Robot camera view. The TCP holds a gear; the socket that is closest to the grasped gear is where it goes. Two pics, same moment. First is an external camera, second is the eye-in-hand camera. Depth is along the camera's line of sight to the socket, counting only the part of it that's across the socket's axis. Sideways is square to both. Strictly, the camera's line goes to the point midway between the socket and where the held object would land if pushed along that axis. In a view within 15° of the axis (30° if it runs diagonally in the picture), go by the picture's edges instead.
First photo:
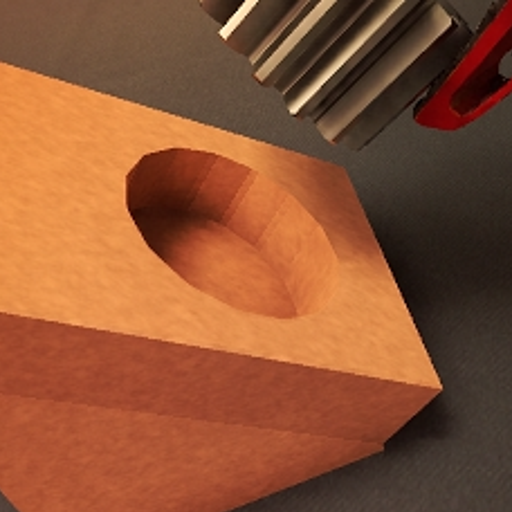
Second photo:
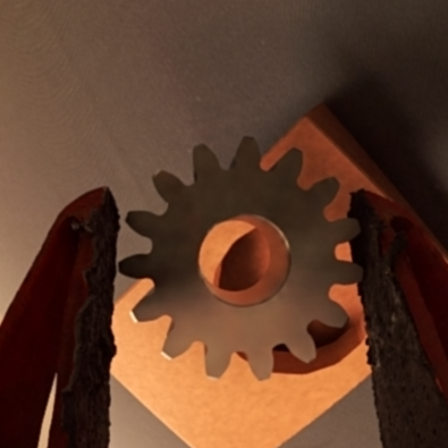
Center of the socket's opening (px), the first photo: [236, 227]
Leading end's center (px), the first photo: [282, 63]
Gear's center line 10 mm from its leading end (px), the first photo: [323, 19]
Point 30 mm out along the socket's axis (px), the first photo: [326, 85]
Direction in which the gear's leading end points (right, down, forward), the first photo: [-0.63, 0.56, 0.54]
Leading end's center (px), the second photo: [234, 256]
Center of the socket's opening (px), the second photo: [294, 299]
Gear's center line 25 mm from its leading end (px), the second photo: [244, 260]
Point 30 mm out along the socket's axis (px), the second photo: [293, 344]
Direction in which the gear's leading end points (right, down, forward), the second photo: [0.01, 0.21, 0.98]
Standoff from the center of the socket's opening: 21.7 mm
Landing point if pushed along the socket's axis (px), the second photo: [244, 235]
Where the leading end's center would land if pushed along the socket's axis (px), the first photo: [227, 158]
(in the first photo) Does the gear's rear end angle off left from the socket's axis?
No
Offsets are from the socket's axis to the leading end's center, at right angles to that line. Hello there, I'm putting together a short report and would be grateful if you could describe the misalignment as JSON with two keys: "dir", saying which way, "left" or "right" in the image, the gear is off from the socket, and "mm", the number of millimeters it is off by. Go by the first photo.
{"dir": "left", "mm": 8.1}
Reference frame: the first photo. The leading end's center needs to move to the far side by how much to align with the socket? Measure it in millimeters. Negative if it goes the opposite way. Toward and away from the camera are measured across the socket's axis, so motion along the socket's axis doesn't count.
-19.6
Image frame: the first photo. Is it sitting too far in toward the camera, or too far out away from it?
Too far out away from it
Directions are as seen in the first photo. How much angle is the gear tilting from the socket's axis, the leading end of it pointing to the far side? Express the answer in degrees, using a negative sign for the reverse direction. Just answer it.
-8.9
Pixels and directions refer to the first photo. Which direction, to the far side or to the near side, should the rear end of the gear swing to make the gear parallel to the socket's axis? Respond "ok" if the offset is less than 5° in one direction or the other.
Near side
